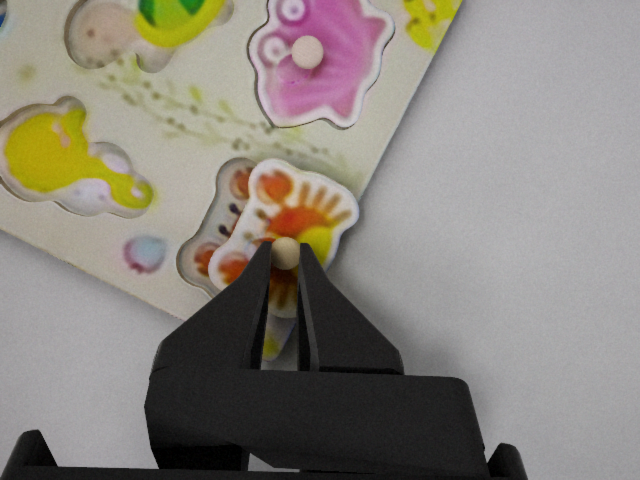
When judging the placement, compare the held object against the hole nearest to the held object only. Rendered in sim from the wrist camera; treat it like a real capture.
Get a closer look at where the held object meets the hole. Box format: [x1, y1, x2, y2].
[130, 50, 490, 410]
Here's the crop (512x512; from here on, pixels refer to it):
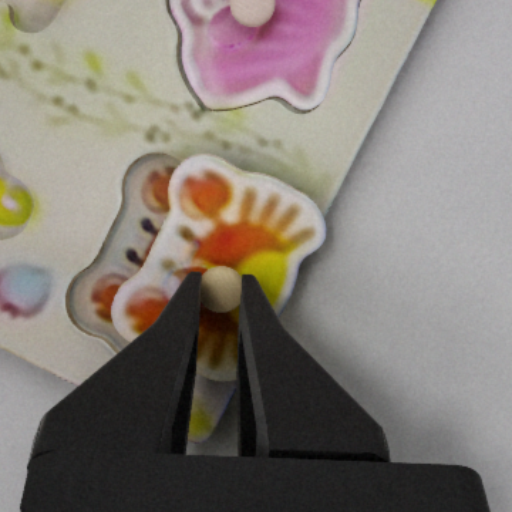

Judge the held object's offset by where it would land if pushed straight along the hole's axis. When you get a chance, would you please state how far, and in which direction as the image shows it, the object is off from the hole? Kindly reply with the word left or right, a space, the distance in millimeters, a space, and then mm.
right 16 mm

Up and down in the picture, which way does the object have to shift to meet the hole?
Up

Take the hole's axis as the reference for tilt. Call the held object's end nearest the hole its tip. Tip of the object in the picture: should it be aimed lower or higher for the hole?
lower
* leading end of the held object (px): [216, 269]
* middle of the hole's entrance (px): [164, 265]
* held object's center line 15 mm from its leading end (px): [216, 286]
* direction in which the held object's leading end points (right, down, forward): [-0.07, -0.29, 0.95]
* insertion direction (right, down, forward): [0.05, -0.05, 1.00]

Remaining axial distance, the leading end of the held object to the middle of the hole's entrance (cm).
Can't tell exactly from nearly end-on: about 0 to 1.5 cm. A look from the side would settle it.
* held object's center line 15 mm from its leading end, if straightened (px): [209, 272]
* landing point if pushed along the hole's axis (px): [220, 267]
